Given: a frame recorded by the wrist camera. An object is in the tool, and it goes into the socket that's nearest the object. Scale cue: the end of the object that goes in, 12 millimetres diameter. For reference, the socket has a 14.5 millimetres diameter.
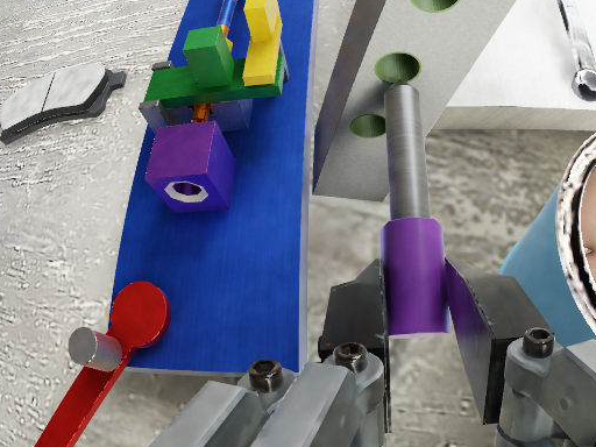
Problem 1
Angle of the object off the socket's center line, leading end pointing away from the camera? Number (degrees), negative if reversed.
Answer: -6
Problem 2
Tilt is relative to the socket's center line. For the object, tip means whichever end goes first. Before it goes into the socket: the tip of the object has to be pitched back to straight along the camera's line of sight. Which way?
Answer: Away from the lens
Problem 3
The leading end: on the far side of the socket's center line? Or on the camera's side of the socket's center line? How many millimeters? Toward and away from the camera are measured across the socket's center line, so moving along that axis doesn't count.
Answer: Far side, 5.7 mm
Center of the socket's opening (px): (398, 68)
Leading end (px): (400, 80)
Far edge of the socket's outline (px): (399, 82)
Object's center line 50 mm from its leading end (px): (410, 217)
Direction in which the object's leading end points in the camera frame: [-0.04, -0.95, 0.31]
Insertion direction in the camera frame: [-0.04, -0.91, 0.41]
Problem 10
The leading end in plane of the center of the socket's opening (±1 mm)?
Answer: Yes
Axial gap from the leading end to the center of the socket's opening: 0.4 mm
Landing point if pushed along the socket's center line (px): (400, 79)
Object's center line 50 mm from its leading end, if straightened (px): (412, 209)
